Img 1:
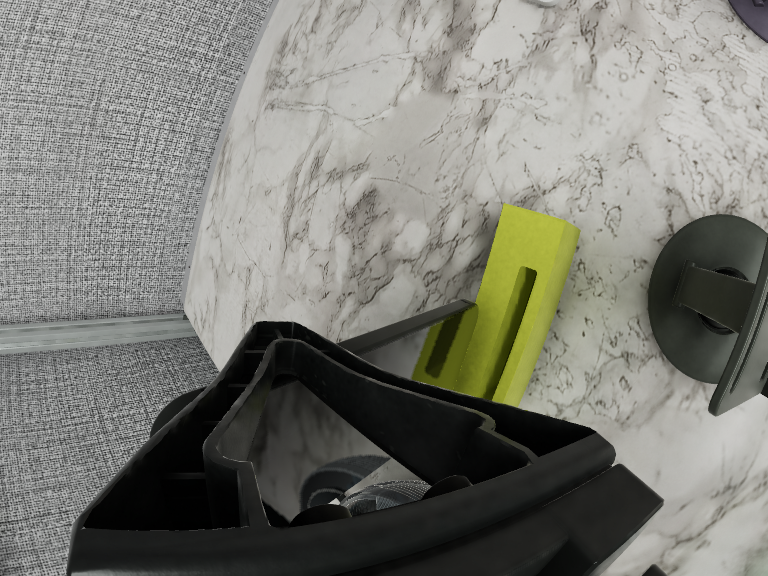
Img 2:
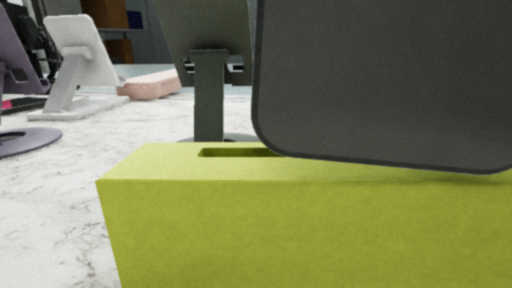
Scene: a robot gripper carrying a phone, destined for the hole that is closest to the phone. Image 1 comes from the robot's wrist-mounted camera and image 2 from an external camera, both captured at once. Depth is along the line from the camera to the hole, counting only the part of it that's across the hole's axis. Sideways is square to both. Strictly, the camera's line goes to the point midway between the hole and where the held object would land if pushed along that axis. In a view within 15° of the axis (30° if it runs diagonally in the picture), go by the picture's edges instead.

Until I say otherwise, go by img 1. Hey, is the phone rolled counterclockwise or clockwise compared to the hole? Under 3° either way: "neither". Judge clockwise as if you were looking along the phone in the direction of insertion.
neither
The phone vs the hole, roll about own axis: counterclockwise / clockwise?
clockwise
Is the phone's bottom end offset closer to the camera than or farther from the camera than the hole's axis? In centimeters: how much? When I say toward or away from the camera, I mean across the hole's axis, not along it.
2.7 cm farther
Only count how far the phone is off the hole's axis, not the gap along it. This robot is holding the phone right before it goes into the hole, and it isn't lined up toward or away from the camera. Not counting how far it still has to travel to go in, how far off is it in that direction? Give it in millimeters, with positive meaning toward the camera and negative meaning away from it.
-27 mm
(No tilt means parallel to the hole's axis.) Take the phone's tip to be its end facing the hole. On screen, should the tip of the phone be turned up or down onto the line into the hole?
down
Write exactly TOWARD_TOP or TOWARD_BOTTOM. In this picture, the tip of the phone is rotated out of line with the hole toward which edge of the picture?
TOWARD_TOP
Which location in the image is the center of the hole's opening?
(505, 340)
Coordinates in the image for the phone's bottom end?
(456, 361)
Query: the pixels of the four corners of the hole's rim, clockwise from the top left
(520, 264), (538, 271), (488, 408), (473, 399)
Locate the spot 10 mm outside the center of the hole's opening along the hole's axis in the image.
(497, 343)
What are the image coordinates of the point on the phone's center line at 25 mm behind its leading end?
(431, 377)
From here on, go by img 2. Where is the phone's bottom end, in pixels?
(377, 162)
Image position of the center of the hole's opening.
(301, 152)
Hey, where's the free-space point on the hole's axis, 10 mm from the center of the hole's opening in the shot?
(302, 124)
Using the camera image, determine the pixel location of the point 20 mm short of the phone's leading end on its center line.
(392, 89)
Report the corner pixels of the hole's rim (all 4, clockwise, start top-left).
(202, 147), (404, 147), (416, 157), (195, 157)
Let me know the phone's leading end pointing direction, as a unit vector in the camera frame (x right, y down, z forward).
[-0.06, 0.95, 0.30]
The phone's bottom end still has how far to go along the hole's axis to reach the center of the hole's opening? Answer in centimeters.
0.4 cm
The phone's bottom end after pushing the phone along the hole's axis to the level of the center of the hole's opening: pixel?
(375, 177)
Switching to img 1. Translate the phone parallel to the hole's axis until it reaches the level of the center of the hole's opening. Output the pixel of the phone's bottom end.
(460, 359)
